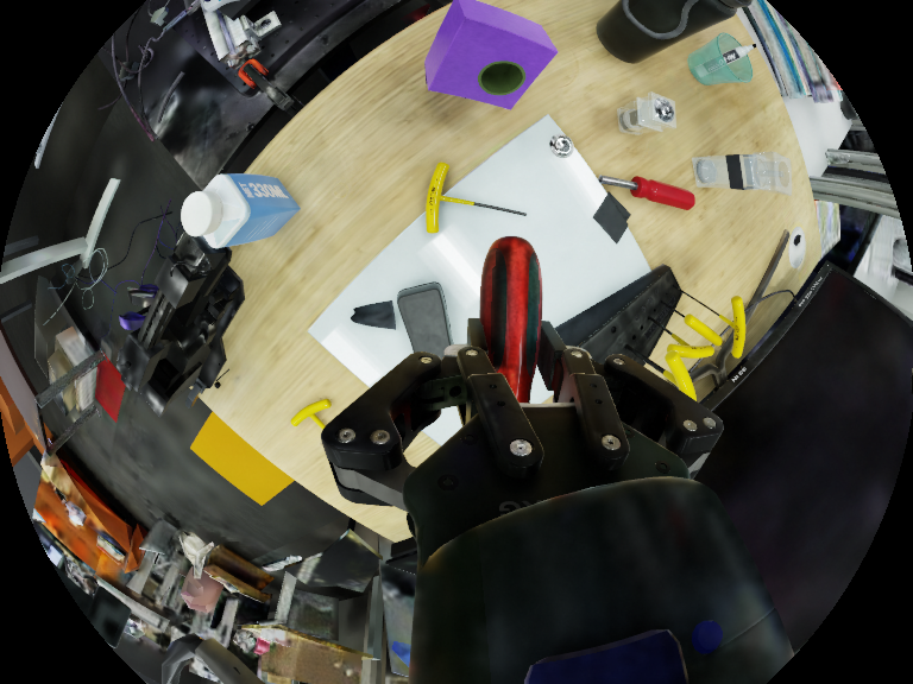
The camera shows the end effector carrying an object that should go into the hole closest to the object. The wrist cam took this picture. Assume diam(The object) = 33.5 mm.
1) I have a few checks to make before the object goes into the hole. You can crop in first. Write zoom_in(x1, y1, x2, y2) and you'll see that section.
zoom_in(190, 0, 730, 540)
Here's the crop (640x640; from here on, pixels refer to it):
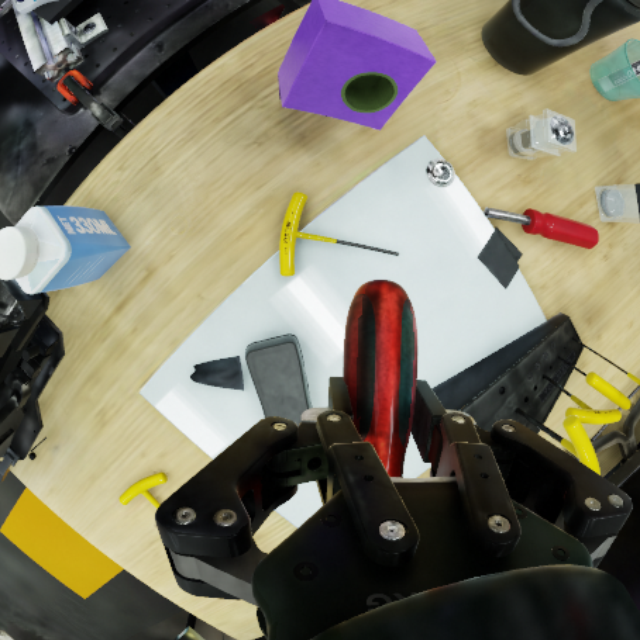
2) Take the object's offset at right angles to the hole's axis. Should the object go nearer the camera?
No
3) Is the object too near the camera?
Yes
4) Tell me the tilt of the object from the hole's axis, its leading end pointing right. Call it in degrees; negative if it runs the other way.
9.5
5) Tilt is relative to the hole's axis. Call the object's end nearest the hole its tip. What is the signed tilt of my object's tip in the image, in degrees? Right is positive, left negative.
9.5°
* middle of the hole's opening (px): x=369, y=93
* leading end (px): x=381, y=283
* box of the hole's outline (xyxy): [344, 75, 394, 110]
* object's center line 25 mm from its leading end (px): x=380, y=333
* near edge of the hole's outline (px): x=364, y=75
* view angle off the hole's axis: 38.5°
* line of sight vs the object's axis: 65.9°
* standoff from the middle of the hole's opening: 165.8 mm
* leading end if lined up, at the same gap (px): x=426, y=292
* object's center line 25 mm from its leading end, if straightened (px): x=390, y=333
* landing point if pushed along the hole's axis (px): x=333, y=78
